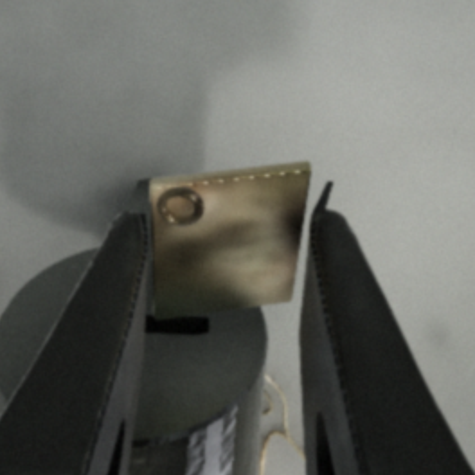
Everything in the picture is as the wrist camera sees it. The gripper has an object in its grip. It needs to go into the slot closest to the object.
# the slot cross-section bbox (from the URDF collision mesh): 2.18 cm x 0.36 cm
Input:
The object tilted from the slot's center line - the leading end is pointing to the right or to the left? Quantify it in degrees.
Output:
Right, 5°
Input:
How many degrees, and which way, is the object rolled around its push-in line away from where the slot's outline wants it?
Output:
7° counterclockwise.
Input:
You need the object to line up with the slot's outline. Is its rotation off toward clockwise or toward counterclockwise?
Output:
It's off toward counterclockwise.
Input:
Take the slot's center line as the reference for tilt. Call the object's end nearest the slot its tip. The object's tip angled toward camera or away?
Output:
away
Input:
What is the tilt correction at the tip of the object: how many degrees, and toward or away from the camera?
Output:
28° toward the camera
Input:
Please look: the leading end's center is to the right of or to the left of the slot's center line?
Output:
Right
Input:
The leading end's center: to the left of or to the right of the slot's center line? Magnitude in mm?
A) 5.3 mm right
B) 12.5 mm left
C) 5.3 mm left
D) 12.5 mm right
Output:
D
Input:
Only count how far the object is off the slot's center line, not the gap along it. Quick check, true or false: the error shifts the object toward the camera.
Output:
True
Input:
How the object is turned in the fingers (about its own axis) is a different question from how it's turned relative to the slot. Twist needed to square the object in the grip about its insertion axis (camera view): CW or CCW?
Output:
CW
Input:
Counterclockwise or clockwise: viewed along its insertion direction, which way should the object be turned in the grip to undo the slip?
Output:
It should be turned clockwise in the grip.
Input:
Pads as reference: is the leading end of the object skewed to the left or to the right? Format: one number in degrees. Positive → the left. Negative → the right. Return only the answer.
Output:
-3
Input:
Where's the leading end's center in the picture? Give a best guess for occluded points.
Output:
(224, 307)
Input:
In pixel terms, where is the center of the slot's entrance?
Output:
(134, 323)
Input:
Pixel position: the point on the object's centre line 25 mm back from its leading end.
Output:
(221, 198)
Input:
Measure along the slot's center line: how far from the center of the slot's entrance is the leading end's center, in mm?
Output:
7.3 mm
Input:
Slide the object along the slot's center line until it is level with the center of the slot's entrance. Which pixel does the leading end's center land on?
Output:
(220, 359)
